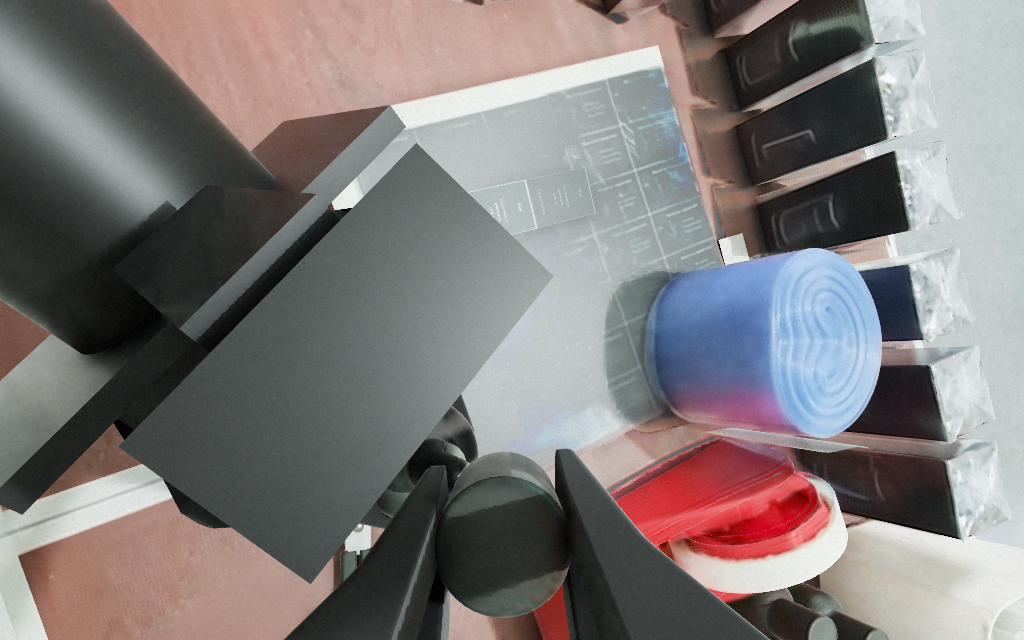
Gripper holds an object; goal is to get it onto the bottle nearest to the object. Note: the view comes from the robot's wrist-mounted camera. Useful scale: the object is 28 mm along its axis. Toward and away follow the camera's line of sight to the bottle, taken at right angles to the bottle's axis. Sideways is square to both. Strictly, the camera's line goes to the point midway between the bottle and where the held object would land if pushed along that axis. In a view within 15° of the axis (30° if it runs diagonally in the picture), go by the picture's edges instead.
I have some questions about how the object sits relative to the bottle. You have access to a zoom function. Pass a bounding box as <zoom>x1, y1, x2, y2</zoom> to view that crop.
<zoom>360, 310, 670, 620</zoom>
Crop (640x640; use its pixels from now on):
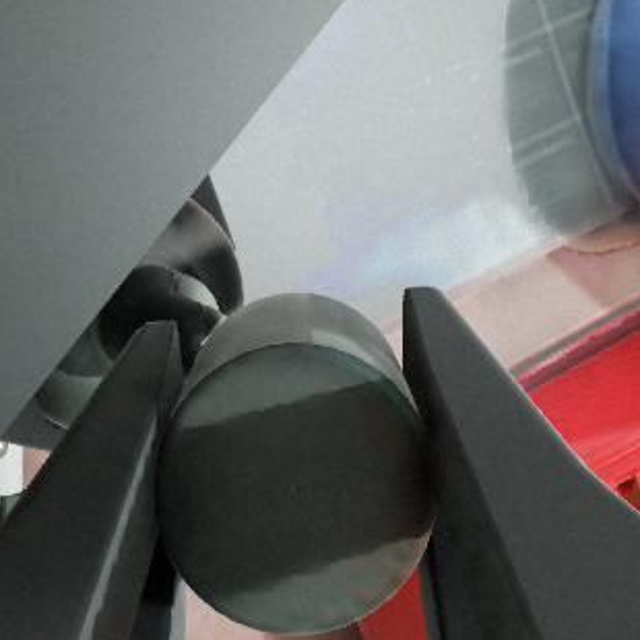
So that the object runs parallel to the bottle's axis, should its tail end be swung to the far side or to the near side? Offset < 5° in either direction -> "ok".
Far side
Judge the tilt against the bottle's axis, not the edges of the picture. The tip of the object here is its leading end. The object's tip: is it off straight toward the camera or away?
Away, by 20°.
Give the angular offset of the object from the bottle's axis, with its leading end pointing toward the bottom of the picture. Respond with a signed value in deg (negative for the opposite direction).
-11
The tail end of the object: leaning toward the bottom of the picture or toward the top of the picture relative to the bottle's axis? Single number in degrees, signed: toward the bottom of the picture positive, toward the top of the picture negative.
+11
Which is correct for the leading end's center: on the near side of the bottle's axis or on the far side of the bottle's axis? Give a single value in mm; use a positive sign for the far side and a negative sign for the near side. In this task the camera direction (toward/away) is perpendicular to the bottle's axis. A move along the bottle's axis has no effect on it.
+0.6
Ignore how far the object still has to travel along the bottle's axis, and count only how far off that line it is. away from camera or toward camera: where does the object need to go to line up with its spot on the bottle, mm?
toward camera, 0.6 mm
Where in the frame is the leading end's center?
(296, 402)
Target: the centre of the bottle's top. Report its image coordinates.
(198, 345)
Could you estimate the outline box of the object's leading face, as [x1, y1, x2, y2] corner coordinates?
[187, 291, 405, 514]
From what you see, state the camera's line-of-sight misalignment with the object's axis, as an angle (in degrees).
13
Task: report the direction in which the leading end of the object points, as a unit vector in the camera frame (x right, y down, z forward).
[-0.01, 0.08, 1.00]
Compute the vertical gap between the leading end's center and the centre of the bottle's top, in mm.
28.7
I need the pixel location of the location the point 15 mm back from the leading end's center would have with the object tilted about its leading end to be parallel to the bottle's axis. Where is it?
(364, 440)
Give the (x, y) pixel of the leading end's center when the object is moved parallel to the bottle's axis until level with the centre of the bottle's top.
(202, 348)
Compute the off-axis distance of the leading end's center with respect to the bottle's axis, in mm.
0.6
